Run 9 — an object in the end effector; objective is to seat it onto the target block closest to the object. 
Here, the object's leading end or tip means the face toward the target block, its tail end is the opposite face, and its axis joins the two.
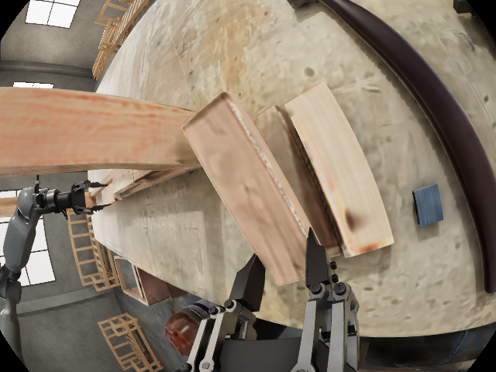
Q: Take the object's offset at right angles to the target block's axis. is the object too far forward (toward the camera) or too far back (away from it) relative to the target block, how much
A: too far back, 7.0 mm

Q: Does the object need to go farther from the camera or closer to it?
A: Closer to the camera, by 7.0 mm.

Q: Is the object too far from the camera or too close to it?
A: Too far from the camera, by 7.0 mm.

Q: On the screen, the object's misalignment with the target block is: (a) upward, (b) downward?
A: (b) downward

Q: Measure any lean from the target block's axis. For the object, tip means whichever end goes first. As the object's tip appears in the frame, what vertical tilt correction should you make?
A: Tip tilted down

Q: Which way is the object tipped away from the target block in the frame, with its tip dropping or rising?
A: rising

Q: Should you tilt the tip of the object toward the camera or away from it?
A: toward

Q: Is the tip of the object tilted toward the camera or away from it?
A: away
